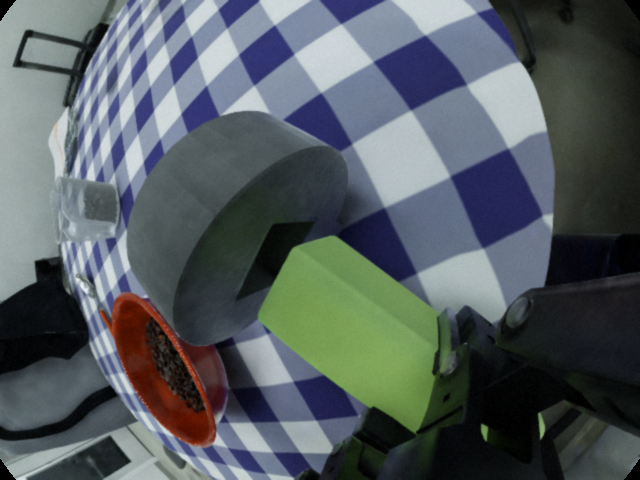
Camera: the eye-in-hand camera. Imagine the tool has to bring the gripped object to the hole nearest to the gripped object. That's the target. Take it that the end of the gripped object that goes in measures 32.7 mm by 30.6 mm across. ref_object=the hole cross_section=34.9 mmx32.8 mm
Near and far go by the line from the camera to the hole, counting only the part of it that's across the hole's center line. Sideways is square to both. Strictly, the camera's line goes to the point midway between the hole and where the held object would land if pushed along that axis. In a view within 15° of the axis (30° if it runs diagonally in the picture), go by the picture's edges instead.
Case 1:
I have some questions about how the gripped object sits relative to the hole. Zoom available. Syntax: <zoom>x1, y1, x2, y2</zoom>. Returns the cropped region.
<zoom>150, 120, 470, 440</zoom>
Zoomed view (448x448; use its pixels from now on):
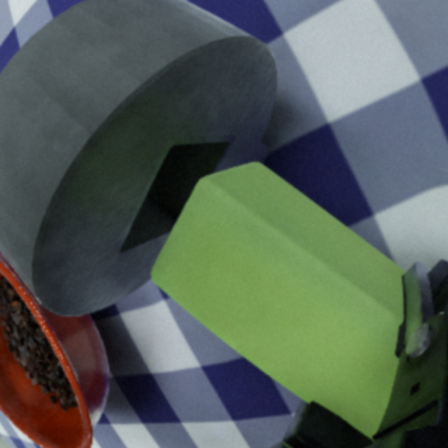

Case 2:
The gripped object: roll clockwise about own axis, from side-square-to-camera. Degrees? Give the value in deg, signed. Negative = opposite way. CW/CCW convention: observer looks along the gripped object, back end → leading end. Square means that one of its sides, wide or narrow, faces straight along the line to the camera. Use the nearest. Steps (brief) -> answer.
Across its leading end, its midline runs from (177, 253) to (229, 163)
Square to the camera, that would run from (164, 258) to (238, 166)
So it's rolled about 30° counterclockwise
Answer: -30

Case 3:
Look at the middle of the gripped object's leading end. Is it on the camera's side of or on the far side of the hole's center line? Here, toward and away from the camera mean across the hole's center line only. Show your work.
Leading end at (201, 212), hole at (177, 194)
Gap along the axis ≈ 10.3 mm
Pushed straight in, it lands at (172, 188)
Its miss has a component of 7.1 px towards the camera
Scale that way ≈ 1.32 px/mm
Offset = 7.1 / 1.32 = 5.4 mm
Answer: camera's side

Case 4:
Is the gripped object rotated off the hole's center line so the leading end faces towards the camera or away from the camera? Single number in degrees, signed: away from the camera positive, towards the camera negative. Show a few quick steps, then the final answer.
Leading end at (201, 212)
50 mm back along its center line: (358, 331)
If it were straight, that would be at (357, 332)
The difference has a component of 0.6 px away from the camera
At about 0.95 px/mm, that's 0.6 / 0.95 = 0.6 mm
Its back end leans asin(0.6 / 50) = 1° that way, so its leading end points towards the camera
Answer: -1

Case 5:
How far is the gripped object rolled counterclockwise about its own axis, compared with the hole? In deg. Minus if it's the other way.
2

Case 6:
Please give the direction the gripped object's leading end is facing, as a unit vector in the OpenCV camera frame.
[-0.78, -0.57, 0.26]

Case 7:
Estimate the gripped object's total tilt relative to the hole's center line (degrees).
1
